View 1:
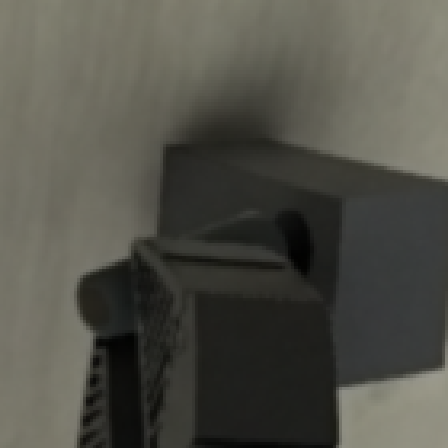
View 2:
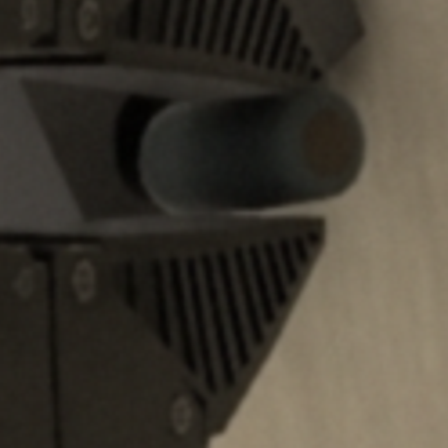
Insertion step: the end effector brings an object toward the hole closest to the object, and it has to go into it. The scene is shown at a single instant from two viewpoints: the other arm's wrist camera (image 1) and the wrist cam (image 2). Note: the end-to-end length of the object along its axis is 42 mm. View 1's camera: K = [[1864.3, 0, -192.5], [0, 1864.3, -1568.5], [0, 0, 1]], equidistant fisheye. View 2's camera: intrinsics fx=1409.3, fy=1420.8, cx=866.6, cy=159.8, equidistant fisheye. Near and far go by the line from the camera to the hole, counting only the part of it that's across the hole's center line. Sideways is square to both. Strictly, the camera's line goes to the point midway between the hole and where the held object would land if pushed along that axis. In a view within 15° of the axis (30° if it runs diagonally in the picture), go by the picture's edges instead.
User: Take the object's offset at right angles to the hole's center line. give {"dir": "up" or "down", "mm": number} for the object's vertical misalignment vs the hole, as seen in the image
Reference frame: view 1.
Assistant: {"dir": "up", "mm": 1}

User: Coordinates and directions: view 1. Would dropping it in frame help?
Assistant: Yes

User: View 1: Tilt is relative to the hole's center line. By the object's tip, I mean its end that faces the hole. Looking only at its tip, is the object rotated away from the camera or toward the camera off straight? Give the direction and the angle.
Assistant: Away from the camera, 9.5°

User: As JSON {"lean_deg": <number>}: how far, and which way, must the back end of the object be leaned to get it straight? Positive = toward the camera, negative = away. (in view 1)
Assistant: {"lean_deg": -9.5}

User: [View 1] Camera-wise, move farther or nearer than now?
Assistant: Farther

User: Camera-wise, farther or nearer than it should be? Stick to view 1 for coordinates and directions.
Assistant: Nearer

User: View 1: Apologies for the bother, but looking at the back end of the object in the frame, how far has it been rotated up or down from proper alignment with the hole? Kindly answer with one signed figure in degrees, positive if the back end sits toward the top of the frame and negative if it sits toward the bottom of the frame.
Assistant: -11.5°
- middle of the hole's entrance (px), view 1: [289, 249]
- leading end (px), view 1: [262, 247]
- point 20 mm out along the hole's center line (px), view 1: [202, 258]
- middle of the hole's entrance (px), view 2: [153, 142]
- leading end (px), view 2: [182, 159]
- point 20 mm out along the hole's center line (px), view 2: [241, 143]
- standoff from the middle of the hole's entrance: 7 mm
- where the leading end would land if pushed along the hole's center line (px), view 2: [151, 158]
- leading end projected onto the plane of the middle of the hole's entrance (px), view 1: [294, 243]

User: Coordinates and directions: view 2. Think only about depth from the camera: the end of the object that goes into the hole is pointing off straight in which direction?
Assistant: Away from the camera

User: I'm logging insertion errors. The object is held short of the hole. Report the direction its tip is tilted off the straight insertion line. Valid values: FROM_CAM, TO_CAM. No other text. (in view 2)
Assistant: FROM_CAM
